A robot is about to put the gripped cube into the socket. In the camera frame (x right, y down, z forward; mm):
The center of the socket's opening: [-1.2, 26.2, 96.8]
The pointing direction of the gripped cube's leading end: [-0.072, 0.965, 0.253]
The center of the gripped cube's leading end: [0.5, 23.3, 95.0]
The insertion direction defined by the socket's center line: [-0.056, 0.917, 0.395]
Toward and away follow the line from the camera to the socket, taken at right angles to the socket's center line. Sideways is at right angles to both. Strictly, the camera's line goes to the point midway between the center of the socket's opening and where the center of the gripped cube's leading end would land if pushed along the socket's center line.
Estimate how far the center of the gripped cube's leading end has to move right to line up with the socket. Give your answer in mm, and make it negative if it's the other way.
-1.5
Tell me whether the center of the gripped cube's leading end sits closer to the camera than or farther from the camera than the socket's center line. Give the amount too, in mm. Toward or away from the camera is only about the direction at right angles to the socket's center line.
Closer, 0.5 mm
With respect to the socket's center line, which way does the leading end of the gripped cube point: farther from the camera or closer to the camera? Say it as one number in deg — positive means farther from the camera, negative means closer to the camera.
-9
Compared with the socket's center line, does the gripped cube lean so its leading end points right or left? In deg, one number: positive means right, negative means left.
-1
